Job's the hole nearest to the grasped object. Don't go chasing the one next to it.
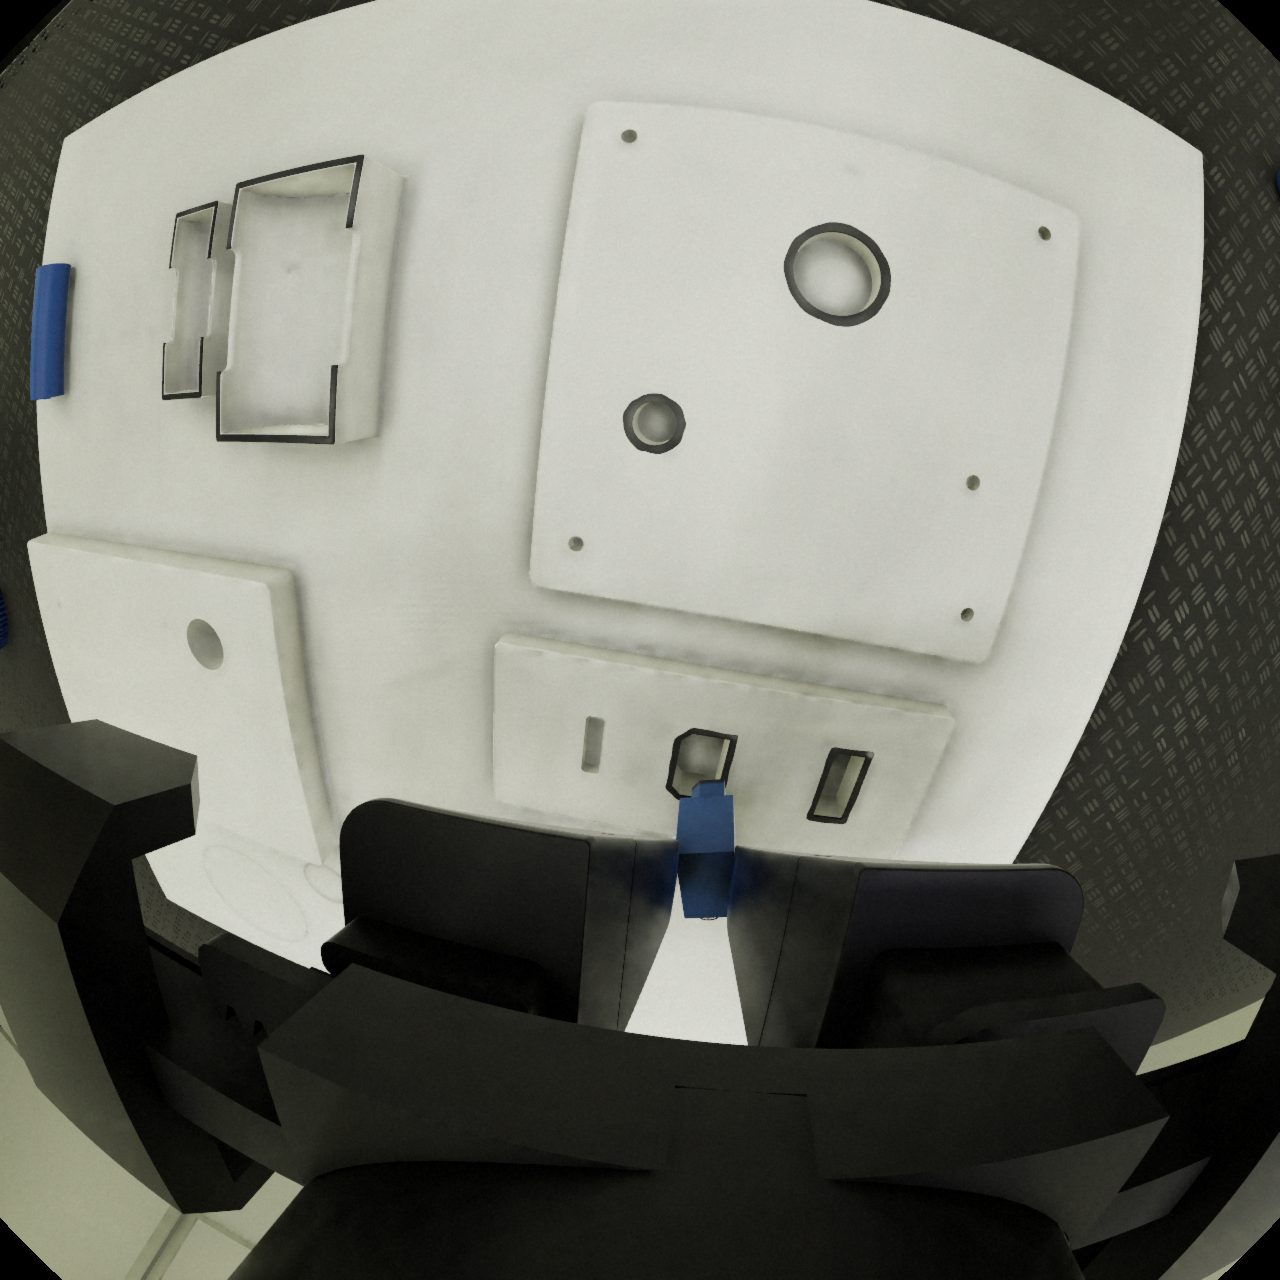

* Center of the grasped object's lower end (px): x=710, y=806
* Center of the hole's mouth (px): x=699, y=768
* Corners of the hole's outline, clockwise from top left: x=682, y=732, x=730, y=739, x=714, y=801, x=669, y=794
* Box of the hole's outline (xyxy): [669, 732, 730, 801]
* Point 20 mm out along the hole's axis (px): x=696, y=820

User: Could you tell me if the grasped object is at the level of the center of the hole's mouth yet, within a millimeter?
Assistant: No
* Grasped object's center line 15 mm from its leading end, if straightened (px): x=708, y=847
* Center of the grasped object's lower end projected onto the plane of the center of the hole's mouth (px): x=711, y=786

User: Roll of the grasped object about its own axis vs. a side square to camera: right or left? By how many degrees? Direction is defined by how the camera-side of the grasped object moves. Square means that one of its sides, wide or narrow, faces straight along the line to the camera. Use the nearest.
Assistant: 5 deg left

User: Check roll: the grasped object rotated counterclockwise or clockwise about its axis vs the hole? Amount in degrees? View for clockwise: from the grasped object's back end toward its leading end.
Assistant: 16 deg counterclockwise

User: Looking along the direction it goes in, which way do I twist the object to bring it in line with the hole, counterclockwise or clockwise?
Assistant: Twist it 16° clockwise.

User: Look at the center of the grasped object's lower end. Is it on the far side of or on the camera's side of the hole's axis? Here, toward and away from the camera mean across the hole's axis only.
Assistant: Far side

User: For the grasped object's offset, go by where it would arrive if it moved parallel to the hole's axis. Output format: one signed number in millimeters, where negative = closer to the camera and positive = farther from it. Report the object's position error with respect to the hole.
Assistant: 5.5

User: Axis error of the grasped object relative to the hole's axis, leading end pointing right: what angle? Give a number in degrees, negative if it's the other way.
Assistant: 0

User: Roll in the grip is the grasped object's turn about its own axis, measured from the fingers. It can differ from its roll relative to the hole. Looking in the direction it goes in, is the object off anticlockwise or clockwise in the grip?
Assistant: anticlockwise
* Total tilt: 1 deg
